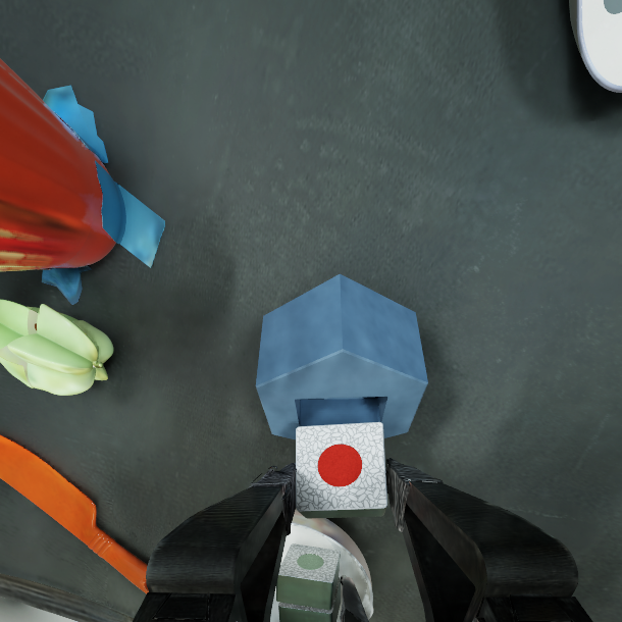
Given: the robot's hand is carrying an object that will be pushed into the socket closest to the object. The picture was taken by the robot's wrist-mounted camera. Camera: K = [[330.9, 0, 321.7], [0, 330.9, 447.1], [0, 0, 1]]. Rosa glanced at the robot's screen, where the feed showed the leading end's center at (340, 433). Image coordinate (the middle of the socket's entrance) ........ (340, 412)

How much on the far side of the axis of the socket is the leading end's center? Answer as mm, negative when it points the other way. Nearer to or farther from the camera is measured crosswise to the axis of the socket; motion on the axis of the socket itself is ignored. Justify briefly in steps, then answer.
Leading end at (340, 433), socket at (340, 412)
Gap along the axis ≈ 8.0 mm
Pushed straight in, it lands at (339, 418)
Its miss has a component of 6.0 px away from the camera
Scale that way ≈ 1.15 px/mm
Offset = 6.0 / 1.15 = 5.2 mm
Final answer: 5.2

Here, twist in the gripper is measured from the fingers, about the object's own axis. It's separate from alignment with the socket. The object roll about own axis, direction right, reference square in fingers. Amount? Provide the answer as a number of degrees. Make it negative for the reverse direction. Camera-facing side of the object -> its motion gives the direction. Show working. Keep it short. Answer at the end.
Across its leading end, its midline runs from (300, 435) to (382, 431)
Square in the fingers, that would run from (299, 433) to (381, 433)
So it's rolled about 6° left
Final answer: -6

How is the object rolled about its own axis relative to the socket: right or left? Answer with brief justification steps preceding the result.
Across its leading end, its midline runs from (300, 435) to (382, 431)
Matched to the socket, that would run from (299, 433) to (381, 433)
So it's rolled about 5° left
Final answer: Left

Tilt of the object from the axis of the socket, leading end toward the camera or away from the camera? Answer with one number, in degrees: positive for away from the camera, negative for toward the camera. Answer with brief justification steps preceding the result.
Leading end at (340, 433)
30 mm back along its center line: (341, 497)
If it were straight, that would be at (342, 495)
The difference has a component of 2.3 px away from the camera
At about 0.74 px/mm, that's 2.3 / 0.74 = 3.1 mm
Its tail end leans asin(3.1 / 30) = 6° that way, so its leading end points toward the camera
Final answer: -6

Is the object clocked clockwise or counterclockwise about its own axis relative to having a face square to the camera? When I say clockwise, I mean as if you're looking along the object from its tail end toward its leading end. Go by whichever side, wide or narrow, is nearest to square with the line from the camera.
Counterclockwise

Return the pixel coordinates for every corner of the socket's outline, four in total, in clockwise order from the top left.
(294, 398), (388, 396), (380, 425), (299, 426)

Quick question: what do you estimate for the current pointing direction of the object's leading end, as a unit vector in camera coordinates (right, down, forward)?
[0.00, -0.94, 0.35]
